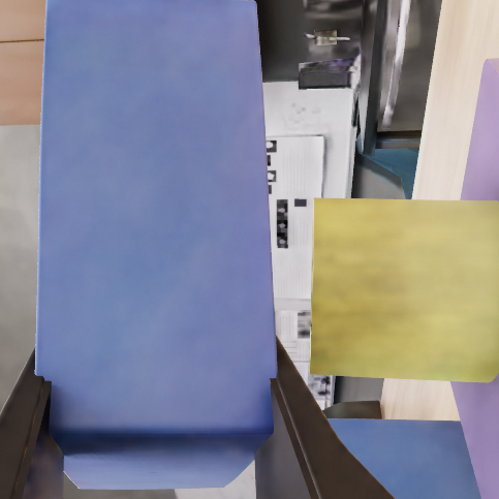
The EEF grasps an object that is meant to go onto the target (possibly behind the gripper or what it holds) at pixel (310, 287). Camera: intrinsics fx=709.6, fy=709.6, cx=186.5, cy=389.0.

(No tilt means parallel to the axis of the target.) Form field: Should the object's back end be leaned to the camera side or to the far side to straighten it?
The back end should be leaned 13° to the far side.
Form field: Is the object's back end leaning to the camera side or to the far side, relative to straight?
The back end leans 13° to the camera side.
